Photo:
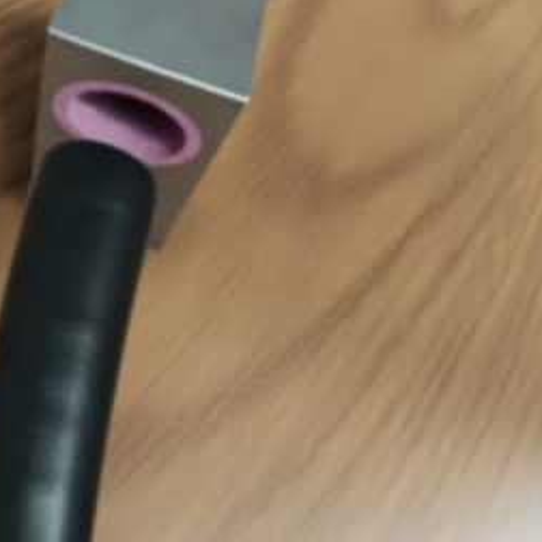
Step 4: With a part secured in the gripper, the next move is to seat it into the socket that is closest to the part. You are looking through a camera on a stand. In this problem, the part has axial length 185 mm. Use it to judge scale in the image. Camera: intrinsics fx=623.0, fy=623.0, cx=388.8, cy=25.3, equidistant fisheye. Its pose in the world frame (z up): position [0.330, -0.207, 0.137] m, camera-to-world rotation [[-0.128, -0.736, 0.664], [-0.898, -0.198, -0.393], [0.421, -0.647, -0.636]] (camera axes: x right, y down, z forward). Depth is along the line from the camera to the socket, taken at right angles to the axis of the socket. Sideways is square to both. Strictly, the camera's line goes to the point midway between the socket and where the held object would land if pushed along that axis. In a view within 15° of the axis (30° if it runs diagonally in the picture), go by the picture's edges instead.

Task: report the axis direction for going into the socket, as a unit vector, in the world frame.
[0.99, -0.12, 0.00]
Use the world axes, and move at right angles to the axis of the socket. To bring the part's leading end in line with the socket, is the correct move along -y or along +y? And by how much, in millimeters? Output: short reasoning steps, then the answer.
Move right ≈ 1.8 mm, along [-0.12, -0.99, -0.07]
Move to the far side ≈ 3.2 mm, along [0.01, 0.07, -1.00]
y: 1.8 × -0.99 + 3.2 × 0.07 = -1.6 mm
=> -y, 1.6 mm
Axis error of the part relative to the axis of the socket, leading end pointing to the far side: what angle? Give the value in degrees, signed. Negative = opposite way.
+1
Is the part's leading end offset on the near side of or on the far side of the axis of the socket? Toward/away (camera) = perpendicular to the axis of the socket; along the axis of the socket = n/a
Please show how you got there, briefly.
Leading end at (104, 160), socket at (125, 126)
Gap along the axis ≈ 9.1 mm
Pushed straight in, it lands at (118, 113)
Its miss has a component of 10.5 px to the near side
Scale that way ≈ 3.23 px/mm
Offset = 10.5 / 3.23 = 3.3 mm
=> near side
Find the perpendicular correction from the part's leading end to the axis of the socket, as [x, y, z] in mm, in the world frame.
[-0.2, -1.5, -3.4]
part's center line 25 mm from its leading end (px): (65, 309)
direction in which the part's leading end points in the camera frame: [-0.02, -0.69, 0.72]
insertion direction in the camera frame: [-0.02, -0.71, 0.71]
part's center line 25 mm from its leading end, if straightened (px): (66, 311)
